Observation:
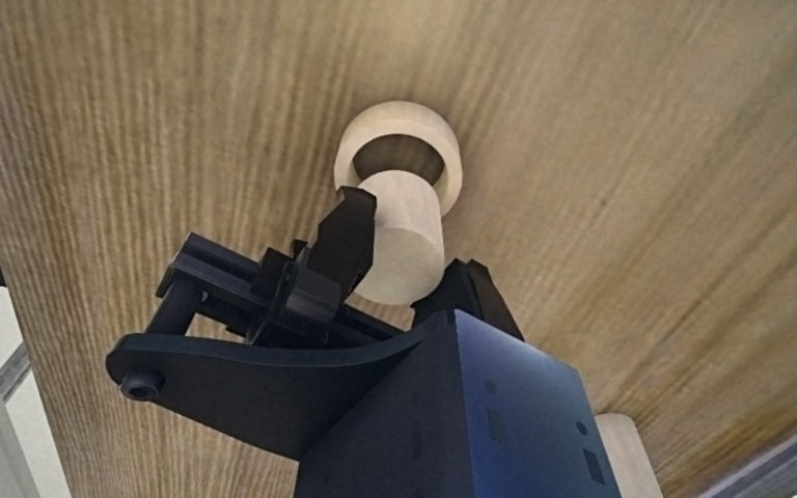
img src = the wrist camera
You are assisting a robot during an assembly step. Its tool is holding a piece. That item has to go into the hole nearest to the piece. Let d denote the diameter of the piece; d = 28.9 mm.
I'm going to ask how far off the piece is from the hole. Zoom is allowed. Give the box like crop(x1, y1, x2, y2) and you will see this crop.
crop(300, 80, 550, 330)
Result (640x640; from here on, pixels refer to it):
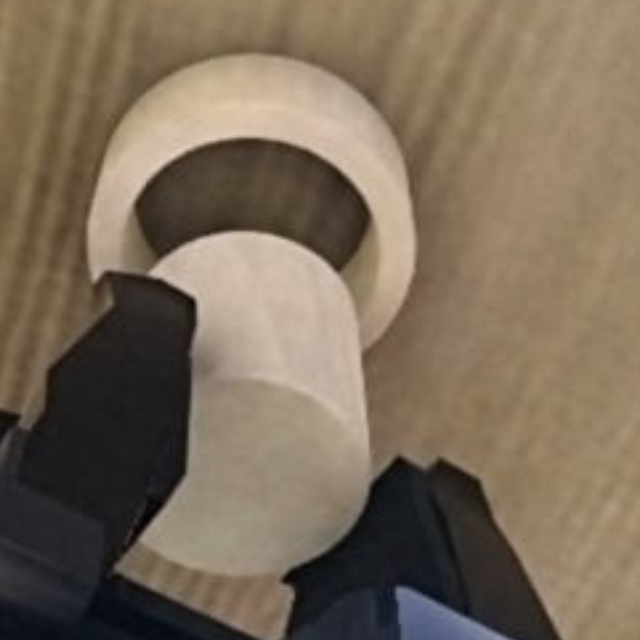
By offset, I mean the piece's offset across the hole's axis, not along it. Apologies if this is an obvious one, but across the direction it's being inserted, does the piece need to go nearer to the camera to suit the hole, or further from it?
nearer
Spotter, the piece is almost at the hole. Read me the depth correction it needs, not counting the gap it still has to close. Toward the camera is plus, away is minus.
+9.2 mm
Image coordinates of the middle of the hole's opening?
(250, 259)
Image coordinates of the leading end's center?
(243, 331)
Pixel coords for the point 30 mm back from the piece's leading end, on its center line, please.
(238, 482)
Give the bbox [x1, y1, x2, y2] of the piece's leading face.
[130, 231, 356, 421]
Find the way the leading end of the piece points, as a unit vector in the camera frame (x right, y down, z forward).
[0.01, -0.61, 0.79]
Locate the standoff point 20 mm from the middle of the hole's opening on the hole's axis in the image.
(245, 350)
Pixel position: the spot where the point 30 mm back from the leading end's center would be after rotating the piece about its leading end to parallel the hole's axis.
(234, 485)
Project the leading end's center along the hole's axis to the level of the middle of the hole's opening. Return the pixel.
(244, 320)
